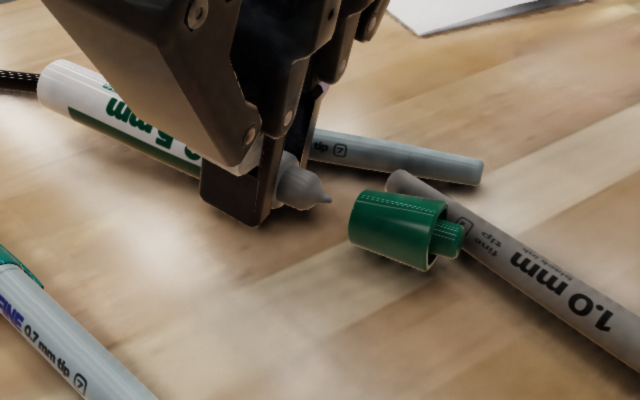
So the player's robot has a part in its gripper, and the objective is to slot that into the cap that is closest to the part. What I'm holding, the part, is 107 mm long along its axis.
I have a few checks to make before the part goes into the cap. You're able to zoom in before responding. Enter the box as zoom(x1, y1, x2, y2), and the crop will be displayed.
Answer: zoom(250, 130, 430, 310)
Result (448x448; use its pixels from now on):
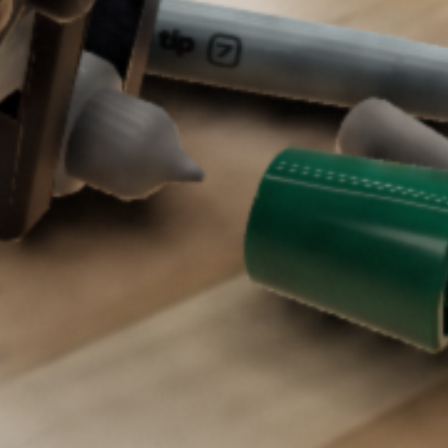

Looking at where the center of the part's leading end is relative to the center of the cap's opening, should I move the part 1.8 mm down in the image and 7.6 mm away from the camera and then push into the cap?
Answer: Not yet. That move goes the wrong way. Tilt the part's back end 6.9° down in the image and 3.6° away from the camera, pivoting on its leading end. Shift the part 1.8 mm down in the image and 7.6 mm towards the camera. Then guide it straight in.
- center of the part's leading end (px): [204, 178]
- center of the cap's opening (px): [272, 214]
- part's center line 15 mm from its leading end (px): [94, 131]
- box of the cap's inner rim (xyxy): [246, 153, 298, 275]
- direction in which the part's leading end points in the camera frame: [0.87, 0.38, -0.31]
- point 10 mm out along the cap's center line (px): [191, 190]
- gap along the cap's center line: 11.8 mm
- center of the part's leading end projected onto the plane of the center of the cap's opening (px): [297, 205]
